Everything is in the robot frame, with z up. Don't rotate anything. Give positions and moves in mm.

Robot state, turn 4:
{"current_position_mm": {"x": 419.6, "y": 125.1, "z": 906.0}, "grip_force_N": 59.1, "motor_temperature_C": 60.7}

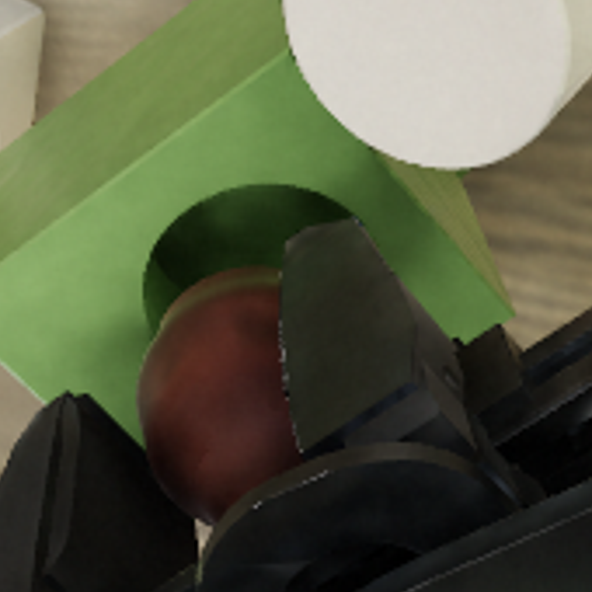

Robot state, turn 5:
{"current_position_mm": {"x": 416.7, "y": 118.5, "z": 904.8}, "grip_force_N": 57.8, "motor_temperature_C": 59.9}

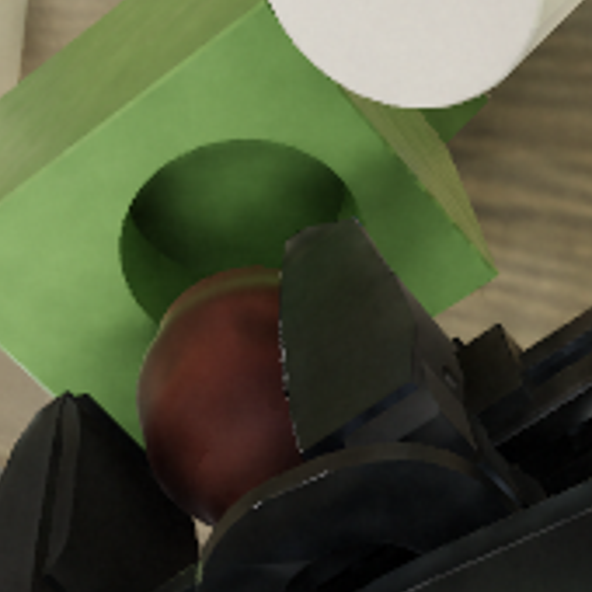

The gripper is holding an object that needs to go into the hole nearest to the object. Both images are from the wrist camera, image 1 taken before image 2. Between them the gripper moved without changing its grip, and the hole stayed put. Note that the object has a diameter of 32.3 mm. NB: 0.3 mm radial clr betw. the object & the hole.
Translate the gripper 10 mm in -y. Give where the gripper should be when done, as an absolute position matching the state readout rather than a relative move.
{"x": 416.7, "y": 108.5, "z": 904.8}
